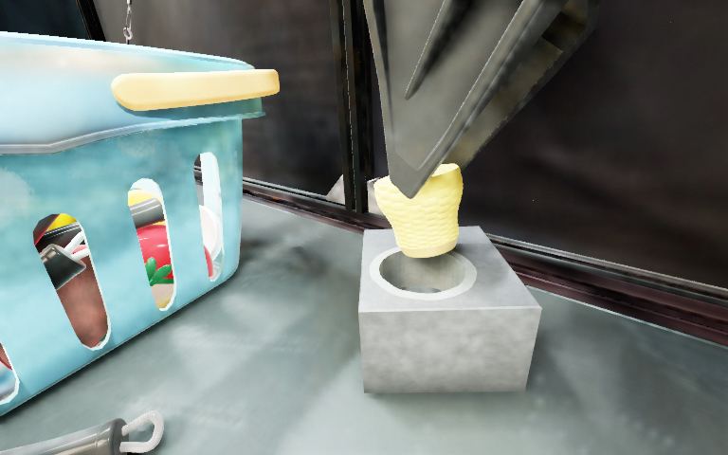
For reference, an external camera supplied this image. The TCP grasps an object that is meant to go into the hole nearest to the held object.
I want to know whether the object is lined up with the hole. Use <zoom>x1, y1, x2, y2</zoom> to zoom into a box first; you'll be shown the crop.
<zoom>360, 170, 520, 330</zoom>
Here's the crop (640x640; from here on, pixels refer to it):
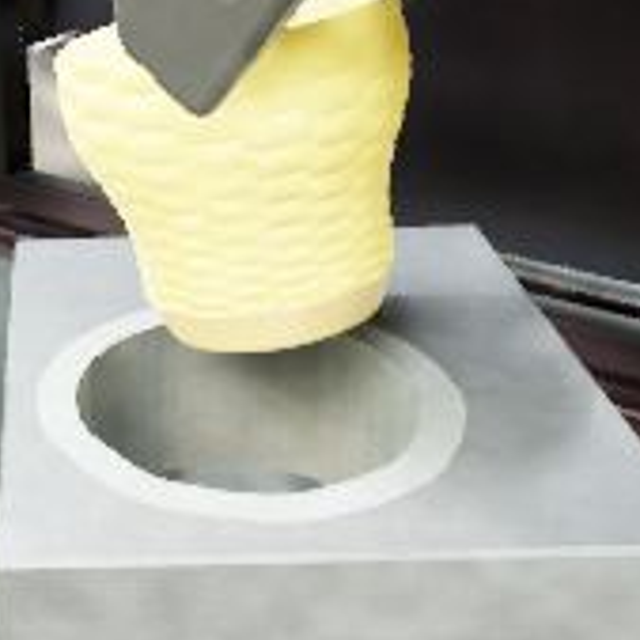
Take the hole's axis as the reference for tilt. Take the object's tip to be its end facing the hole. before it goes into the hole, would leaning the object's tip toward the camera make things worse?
yes
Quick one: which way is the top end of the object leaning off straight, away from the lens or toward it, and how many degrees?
Away from the lens, 6°
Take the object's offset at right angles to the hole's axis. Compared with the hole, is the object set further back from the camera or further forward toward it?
Further back
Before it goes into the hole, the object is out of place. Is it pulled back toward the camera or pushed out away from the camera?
Pushed out
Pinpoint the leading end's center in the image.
(275, 310)
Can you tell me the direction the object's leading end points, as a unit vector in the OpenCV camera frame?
[0.23, 0.94, 0.26]
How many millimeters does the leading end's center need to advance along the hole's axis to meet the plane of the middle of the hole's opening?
4.0 mm
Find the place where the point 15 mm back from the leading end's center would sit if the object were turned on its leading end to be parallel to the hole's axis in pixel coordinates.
(279, 192)
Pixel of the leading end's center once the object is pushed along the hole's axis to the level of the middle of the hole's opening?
(274, 340)
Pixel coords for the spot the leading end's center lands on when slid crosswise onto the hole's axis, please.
(245, 362)
